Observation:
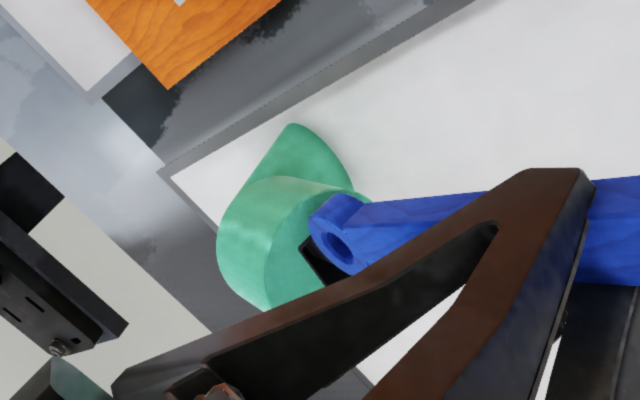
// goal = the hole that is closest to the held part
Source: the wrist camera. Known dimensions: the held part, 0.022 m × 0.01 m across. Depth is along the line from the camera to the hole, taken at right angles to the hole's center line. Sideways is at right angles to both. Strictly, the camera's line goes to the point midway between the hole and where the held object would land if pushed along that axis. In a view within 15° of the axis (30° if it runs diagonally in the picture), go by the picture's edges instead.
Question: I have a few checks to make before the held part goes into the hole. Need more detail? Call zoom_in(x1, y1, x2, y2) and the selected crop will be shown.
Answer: zoom_in(240, 160, 450, 370)
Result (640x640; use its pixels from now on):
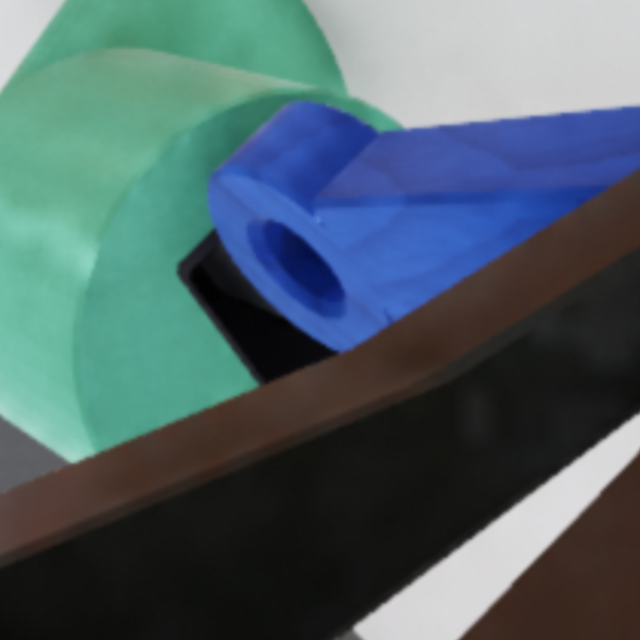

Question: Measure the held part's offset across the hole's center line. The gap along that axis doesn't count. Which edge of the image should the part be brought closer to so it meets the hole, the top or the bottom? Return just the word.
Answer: bottom

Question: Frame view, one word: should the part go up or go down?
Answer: down

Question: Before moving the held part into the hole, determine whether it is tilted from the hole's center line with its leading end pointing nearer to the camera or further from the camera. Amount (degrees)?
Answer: 7° further

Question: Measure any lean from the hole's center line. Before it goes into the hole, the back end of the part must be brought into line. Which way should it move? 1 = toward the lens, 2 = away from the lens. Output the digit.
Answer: 2

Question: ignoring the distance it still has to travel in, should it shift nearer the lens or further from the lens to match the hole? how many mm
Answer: further from the lens, 8.0 mm

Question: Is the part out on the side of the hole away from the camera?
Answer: No

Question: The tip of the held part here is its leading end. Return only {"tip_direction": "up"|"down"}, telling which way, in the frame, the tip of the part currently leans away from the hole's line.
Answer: {"tip_direction": "down"}

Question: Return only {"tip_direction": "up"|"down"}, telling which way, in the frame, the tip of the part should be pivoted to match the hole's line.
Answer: {"tip_direction": "up"}

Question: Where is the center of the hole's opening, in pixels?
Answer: (285, 319)

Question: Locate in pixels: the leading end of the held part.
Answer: (271, 231)

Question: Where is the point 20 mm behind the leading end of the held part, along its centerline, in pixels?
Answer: (390, 230)

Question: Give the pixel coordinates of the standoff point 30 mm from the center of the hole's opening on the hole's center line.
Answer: (481, 404)

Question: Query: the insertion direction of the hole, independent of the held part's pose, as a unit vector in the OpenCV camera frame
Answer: [-0.52, -0.14, 0.84]

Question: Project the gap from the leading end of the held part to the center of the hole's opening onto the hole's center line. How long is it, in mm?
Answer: 4.0 mm

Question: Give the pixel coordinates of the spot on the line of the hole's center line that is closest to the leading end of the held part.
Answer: (308, 329)

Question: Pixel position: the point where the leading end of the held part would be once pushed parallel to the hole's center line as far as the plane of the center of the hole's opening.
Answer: (249, 223)

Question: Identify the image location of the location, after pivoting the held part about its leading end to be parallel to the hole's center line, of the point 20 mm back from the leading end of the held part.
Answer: (399, 277)
